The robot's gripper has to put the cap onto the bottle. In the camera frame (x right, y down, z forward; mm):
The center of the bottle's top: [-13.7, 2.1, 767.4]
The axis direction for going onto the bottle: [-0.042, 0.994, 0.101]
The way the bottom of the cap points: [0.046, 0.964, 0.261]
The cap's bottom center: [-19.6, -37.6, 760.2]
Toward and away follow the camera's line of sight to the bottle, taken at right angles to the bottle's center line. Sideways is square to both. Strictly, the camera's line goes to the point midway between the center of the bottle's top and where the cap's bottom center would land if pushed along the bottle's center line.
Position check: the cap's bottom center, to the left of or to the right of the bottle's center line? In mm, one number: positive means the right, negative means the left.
-7.7
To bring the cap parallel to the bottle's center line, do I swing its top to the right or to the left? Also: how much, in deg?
right, 5°
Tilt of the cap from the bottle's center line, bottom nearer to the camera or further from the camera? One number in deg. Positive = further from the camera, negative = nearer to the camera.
9
